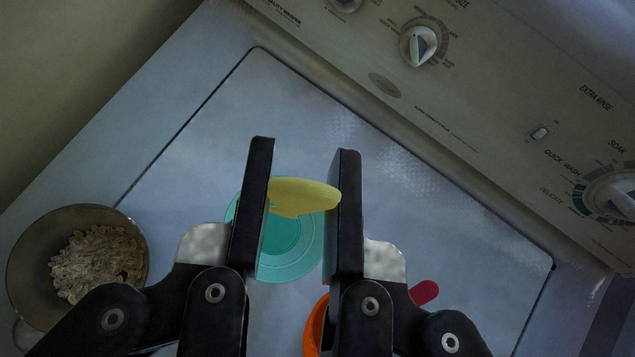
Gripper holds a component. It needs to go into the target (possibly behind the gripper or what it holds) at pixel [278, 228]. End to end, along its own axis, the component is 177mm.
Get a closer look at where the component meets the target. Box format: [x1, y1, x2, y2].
[190, 140, 390, 340]
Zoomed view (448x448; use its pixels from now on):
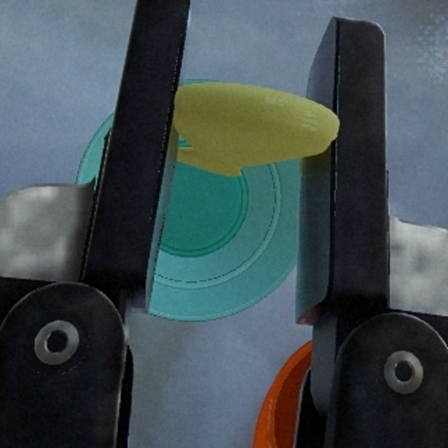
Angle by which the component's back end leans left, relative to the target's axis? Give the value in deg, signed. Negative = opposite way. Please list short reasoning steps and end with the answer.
Leading end at [223, 173]
50 mm back along its center line: [231, 167]
If it were straight, that would be at [233, 167]
The difference has a component of 2.6 px left
At about 3.5 px/mm, that's 2.6 / 3.5 = 0.7 mm
Its back end leans asin(0.7 / 50) = 1° that way, so its leading end points right
So: 1
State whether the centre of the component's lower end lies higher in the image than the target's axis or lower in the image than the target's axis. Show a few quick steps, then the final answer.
Leading end at [223, 173], target at [197, 197]
Gap along the axis ≈ 5.5 mm
Pushed straight in, it lands at [222, 174]
Its miss has a component of 22.8 px up in the image
Scale that way ≈ 2.8 px/mm
Offset = 22.8 / 2.8 = 8.1 mm
So: Higher
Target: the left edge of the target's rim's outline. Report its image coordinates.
[78, 197]
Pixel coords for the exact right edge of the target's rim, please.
[312, 197]
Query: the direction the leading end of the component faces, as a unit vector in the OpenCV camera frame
[-0.13, 0.16, 0.98]
